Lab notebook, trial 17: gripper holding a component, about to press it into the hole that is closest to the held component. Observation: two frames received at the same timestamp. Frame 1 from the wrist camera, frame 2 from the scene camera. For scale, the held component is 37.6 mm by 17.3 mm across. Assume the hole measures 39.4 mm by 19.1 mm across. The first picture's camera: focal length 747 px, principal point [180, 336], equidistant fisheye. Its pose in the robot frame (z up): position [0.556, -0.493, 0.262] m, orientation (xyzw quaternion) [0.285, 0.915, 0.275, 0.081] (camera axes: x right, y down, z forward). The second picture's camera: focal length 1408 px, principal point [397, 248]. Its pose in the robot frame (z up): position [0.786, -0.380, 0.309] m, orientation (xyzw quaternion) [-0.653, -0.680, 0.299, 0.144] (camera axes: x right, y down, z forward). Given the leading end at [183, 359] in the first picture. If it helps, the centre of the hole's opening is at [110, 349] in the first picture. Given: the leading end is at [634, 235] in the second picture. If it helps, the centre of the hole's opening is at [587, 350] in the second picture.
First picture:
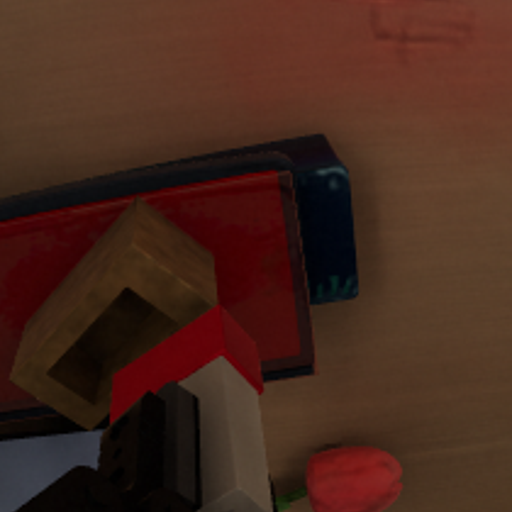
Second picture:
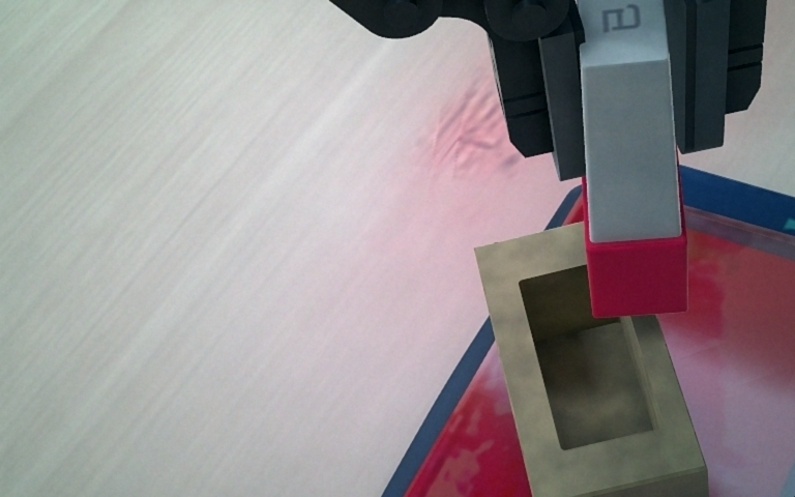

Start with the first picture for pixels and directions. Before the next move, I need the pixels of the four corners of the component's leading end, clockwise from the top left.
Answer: [112, 374], [219, 302], [257, 343], [151, 410]
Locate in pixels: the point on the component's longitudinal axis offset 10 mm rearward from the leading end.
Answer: [184, 381]
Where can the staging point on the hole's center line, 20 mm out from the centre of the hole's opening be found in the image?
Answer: [105, 391]
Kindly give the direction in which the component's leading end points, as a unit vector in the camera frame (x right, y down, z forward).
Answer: [-0.02, -0.57, 0.82]
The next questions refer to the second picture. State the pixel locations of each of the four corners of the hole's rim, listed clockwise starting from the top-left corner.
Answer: [517, 280], [612, 258], [665, 427], [561, 451]
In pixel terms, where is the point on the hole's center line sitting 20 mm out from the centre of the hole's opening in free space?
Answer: [577, 289]
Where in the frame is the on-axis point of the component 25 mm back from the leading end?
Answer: [628, 149]
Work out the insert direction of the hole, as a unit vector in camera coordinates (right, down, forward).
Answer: [0.19, 0.60, 0.78]
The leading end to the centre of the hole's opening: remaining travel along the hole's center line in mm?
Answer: 10.0 mm
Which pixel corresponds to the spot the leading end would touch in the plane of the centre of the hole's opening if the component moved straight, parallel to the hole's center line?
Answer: [637, 265]
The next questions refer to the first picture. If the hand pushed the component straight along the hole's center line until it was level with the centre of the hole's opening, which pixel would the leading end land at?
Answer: [183, 339]
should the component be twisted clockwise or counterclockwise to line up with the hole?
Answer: counterclockwise
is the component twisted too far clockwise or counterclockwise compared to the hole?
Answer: clockwise
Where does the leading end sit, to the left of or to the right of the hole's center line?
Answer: Right
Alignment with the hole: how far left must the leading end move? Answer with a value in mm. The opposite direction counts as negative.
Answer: +21.0
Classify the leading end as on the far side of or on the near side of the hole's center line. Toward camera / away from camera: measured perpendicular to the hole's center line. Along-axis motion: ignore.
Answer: Near side
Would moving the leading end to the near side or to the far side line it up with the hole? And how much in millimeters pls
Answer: 4.9 mm to the far side
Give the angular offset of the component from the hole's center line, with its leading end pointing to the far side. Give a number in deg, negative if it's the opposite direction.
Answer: -1.2
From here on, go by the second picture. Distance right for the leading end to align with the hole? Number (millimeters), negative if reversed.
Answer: -11.5
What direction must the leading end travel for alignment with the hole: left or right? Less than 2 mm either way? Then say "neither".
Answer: Left
